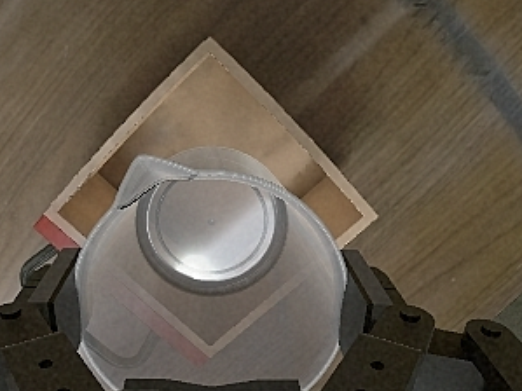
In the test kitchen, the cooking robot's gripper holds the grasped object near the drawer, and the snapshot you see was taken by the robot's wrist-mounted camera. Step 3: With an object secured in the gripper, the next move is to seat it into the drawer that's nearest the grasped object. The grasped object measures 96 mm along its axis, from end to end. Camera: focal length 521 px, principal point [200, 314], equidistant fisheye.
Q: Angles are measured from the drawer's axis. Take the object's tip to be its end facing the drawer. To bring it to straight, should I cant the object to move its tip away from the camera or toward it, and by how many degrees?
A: Tip toward the camera, 3°
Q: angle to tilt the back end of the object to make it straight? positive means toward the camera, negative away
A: -3°
